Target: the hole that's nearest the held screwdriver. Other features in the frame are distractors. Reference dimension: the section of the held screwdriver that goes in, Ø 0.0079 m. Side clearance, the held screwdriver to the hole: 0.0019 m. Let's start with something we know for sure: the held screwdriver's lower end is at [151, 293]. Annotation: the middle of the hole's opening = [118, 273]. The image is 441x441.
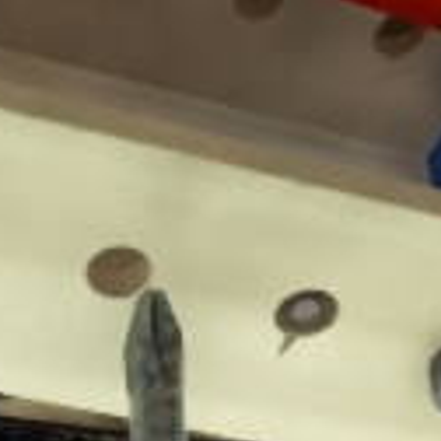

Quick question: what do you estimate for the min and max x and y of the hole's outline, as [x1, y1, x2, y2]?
[87, 248, 149, 296]

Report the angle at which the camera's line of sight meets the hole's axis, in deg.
42 degrees

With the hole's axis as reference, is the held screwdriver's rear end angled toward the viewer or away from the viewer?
Away

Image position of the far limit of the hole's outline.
[120, 296]

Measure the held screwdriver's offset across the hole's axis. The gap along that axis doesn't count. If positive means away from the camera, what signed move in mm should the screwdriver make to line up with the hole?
+5 mm

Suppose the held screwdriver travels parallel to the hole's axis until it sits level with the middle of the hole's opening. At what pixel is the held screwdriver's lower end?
[149, 249]

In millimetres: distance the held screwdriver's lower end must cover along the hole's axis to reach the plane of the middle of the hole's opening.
12 mm

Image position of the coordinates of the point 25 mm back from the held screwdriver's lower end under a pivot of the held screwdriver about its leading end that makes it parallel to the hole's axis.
[156, 395]

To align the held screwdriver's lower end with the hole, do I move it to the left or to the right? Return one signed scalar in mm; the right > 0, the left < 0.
-6

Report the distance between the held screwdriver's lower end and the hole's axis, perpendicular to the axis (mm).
8 mm
